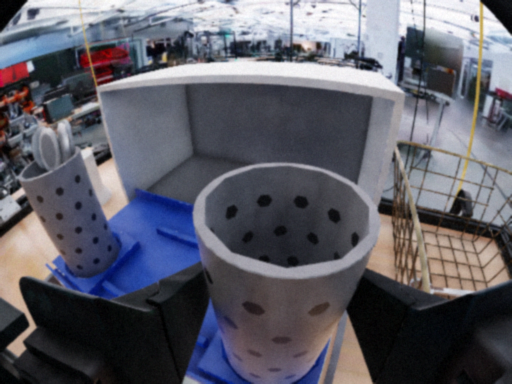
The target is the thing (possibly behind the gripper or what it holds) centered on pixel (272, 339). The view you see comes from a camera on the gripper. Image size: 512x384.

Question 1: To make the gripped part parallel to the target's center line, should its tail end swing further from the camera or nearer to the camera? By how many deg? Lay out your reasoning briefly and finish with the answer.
If it were straight, the gripped part would be seen about 21° from end-on
It's seen about 22° from end-on
Its tail end leans 22 - 21 = 1° further from the camera, so its bottom points nearer to the camera
Answer: Nearer, 1 deg
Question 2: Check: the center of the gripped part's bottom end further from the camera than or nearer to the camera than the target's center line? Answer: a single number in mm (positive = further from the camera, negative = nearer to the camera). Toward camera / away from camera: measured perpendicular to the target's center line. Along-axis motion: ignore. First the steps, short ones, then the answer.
Bottom at (272, 344), target at (272, 339)
Gap along the axis ≈ 2.6 mm
Pushed straight in, it lands at (272, 345)
Its miss has a component of 5.8 px nearer to the camera
Scale that way ≈ 1.38 px/mm
Offset = 5.8 / 1.38 = 4.2 mm
Answer: -4.2
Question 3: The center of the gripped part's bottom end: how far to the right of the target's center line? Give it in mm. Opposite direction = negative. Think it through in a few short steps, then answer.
Bottom at (272, 344), target at (272, 339)
Gap along the axis ≈ 2.6 mm
Pushed straight in, it lands at (272, 345)
Its miss has a component of 0.0 px to the left
Scale that way ≈ 1.57 px/mm
Offset = 0.0 / 1.57 = 0.0 mm
Answer: 0.0
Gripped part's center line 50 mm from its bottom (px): (277, 304)
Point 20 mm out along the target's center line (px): (274, 327)
